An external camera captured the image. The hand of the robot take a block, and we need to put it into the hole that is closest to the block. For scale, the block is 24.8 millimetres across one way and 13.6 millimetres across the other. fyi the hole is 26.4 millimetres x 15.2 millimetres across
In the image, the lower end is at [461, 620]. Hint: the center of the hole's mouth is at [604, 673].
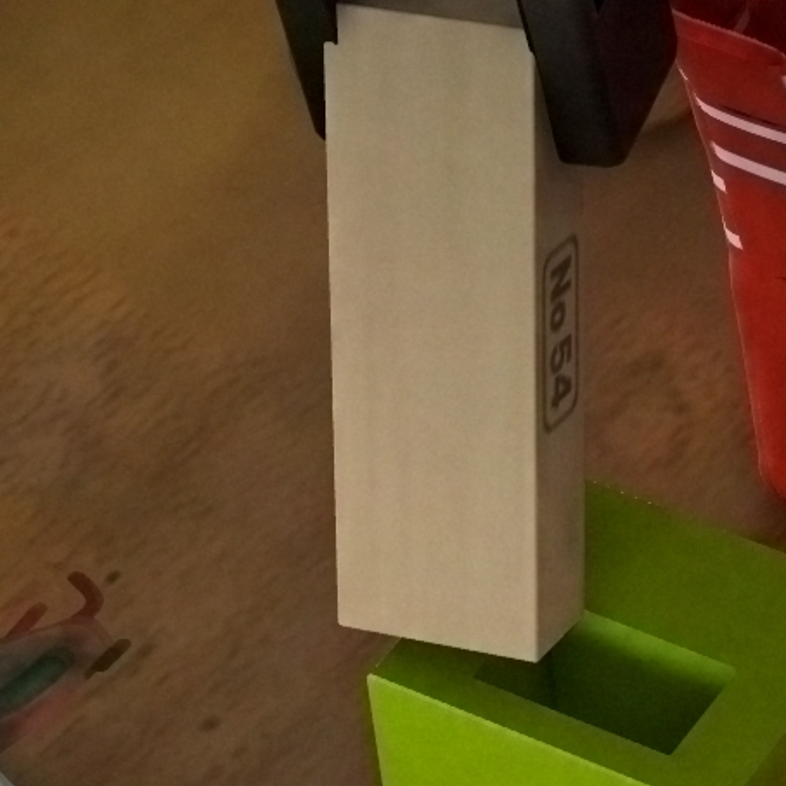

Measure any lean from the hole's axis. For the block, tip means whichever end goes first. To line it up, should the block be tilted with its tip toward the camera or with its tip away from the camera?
Tilt it 19.0° with its tip away from the camera.
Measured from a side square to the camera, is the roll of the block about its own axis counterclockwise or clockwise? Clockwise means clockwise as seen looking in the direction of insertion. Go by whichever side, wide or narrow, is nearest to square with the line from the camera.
Clockwise
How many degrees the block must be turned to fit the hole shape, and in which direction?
9.1° clockwise
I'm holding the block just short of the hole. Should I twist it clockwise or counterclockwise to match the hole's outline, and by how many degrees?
Clockwise, 9.1 degrees.
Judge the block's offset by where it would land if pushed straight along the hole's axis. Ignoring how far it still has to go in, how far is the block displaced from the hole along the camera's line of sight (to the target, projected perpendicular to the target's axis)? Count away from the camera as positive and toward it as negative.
+5 mm
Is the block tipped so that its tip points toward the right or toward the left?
Its tip points toward the left.
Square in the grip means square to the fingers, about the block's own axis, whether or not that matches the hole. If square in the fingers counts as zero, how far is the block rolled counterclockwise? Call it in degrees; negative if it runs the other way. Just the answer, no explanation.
-1.1
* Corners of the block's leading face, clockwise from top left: [336, 626], [388, 578], [585, 615], [537, 664]
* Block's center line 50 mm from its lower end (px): [456, 208]
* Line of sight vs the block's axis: 64.1°
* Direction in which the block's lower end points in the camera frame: [0.01, 0.90, 0.43]
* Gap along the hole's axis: 6 mm
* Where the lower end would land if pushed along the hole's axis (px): [466, 656]
